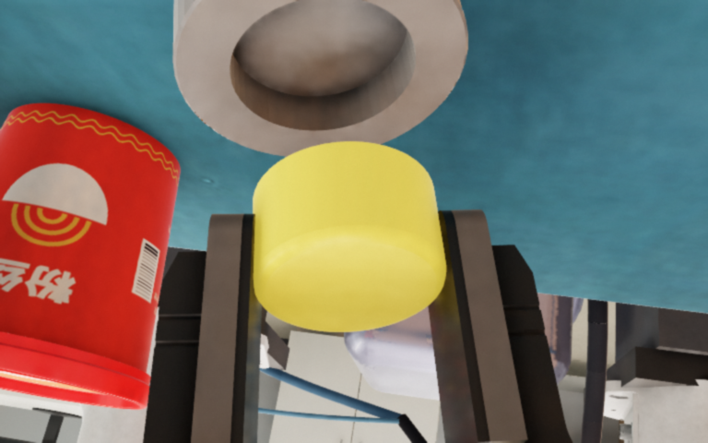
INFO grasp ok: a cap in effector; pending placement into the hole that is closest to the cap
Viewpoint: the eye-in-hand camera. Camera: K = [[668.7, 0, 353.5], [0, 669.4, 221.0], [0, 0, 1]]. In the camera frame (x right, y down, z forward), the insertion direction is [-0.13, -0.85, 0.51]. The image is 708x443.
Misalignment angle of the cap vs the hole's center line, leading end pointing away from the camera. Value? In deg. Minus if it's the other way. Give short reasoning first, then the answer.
If it were straight, the cap would be seen about 58° from end-on
It's seen about 52° from end-on
Its rear end leans 58 - 52 = 6° towards the camera, so its leading end points away from the camera
Answer: 6

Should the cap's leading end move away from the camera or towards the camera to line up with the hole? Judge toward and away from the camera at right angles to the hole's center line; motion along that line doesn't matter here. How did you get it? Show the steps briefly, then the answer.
Leading end at (344, 202), hole at (324, 71)
Gap along the axis ≈ 32.0 mm
Pushed straight in, it lands at (324, 65)
Its miss has a component of 5.4 px towards the camera
Scale that way ≈ 3.61 px/mm
Offset = 5.4 / 3.61 = 1.5 mm
Answer: Away
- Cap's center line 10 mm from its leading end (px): (348, 251)
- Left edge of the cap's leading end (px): (254, 211)
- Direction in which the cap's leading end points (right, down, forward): [-0.07, -0.81, 0.59]
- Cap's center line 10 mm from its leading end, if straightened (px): (351, 253)
